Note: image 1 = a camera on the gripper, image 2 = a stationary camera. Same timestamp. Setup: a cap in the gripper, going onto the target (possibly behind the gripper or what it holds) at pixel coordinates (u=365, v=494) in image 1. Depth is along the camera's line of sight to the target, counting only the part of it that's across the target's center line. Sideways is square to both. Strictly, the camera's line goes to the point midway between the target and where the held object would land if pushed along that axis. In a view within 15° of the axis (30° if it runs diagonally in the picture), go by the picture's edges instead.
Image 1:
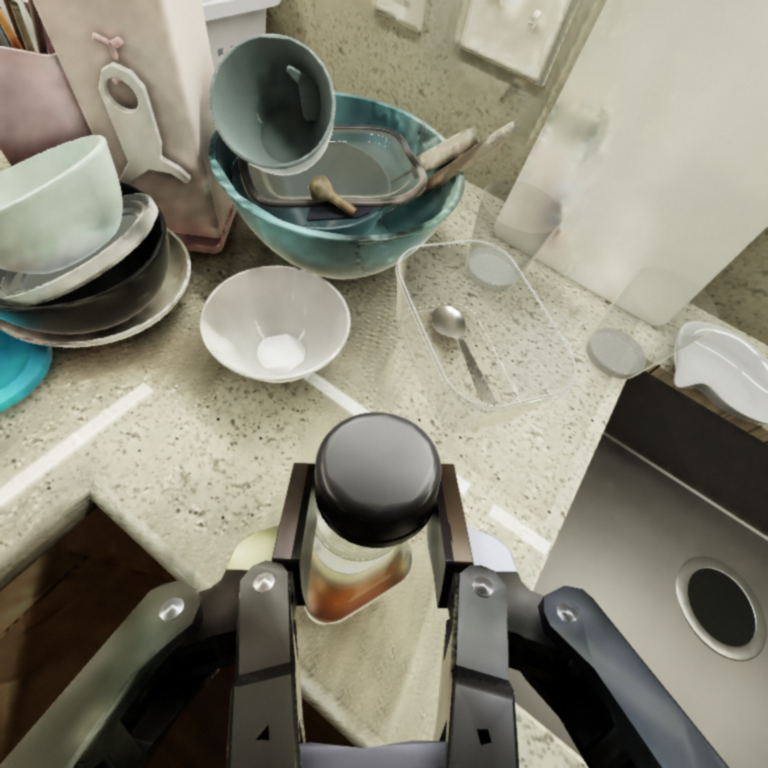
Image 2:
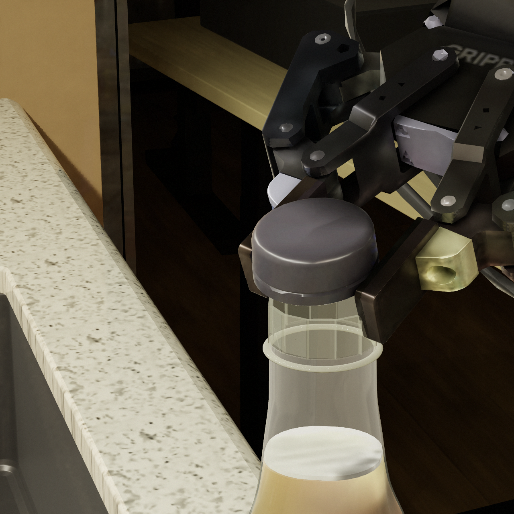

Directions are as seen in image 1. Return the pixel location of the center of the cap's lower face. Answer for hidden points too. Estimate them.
(375, 486)

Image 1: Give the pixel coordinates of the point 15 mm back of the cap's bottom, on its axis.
(378, 460)

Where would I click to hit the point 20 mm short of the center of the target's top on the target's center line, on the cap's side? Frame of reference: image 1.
(373, 476)

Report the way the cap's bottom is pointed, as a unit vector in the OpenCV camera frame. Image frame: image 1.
[-0.06, 0.70, 0.71]

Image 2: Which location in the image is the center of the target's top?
(322, 301)

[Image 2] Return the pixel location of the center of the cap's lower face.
(316, 270)

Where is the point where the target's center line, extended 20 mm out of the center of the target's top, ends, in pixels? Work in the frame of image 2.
(322, 241)

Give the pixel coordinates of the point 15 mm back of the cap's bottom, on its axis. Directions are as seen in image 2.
(313, 229)

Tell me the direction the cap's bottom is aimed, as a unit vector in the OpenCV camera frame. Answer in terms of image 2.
[0.09, 0.84, 0.54]

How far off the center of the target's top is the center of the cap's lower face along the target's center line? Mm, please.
10.0 mm

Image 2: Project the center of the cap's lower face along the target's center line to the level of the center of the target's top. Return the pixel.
(316, 299)

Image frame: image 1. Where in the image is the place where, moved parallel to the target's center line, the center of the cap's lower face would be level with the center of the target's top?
(372, 494)

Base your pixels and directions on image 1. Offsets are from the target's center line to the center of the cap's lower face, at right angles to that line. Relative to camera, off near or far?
Far

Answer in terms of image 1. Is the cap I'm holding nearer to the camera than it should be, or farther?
It's farther than it should be.

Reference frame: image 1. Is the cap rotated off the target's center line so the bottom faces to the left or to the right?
right

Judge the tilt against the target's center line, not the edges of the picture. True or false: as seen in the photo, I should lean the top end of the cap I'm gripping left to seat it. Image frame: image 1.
False

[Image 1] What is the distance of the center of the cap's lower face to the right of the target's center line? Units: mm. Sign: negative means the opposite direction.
+2.0

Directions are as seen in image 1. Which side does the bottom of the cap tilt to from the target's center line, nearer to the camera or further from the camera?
nearer

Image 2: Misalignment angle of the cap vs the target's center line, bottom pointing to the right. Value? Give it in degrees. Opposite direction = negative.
+4.2

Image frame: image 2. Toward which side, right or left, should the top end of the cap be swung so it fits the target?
right

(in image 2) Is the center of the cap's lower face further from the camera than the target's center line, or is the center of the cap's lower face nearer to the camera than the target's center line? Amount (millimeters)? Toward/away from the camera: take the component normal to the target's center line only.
further, 1.2 mm
